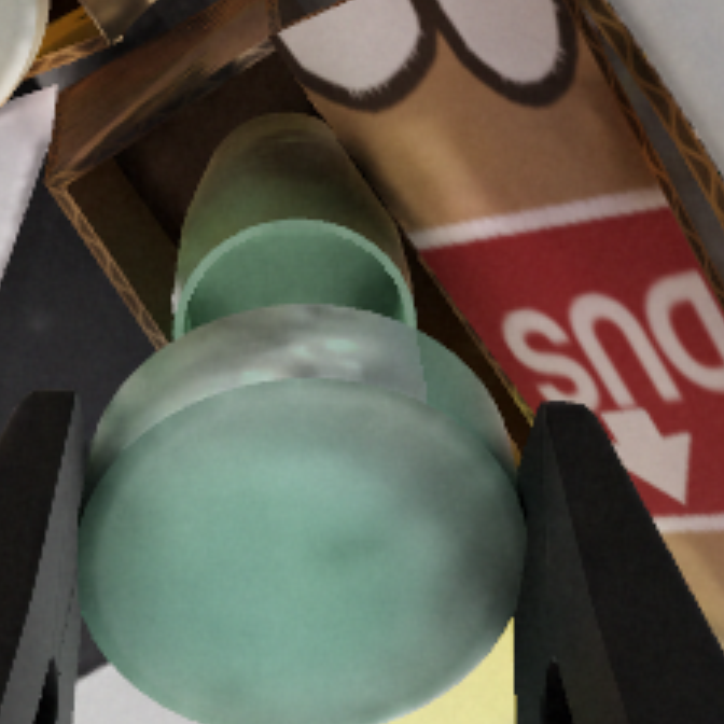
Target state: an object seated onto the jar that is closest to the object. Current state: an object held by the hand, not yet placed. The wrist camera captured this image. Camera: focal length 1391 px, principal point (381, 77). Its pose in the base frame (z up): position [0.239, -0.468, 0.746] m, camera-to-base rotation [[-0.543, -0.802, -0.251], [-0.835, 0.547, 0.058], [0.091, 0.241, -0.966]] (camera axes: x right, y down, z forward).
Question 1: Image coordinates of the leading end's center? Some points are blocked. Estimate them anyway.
(301, 485)
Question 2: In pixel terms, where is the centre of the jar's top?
(295, 333)
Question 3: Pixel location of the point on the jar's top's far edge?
(303, 444)
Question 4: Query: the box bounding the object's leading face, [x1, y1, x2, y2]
[87, 301, 511, 648]
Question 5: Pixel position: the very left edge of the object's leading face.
(87, 501)
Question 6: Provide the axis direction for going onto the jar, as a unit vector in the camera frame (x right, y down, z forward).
[-0.09, -0.24, 0.97]
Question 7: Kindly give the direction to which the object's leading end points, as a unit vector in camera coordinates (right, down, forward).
[-0.07, -0.37, 0.93]
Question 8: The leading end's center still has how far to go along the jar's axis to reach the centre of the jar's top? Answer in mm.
43.6 mm
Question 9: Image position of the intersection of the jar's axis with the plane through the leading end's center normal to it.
(314, 581)
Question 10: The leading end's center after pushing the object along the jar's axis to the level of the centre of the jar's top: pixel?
(286, 262)
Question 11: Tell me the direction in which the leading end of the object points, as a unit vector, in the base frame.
[0.10, -0.09, -0.99]
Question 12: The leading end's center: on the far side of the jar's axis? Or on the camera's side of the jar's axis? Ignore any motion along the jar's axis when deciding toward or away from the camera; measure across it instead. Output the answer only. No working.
Camera's side
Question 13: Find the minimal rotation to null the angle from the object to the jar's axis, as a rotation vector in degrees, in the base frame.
[5, 6, 0]
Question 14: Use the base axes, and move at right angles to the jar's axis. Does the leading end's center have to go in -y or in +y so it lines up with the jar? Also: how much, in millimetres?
+y, 3.6 mm
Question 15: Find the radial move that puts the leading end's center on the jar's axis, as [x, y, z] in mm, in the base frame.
[-7.1, 3.6, 0.0]
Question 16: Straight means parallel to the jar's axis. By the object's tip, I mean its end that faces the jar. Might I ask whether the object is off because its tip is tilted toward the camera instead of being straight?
Yes
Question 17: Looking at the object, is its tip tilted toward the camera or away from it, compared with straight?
toward
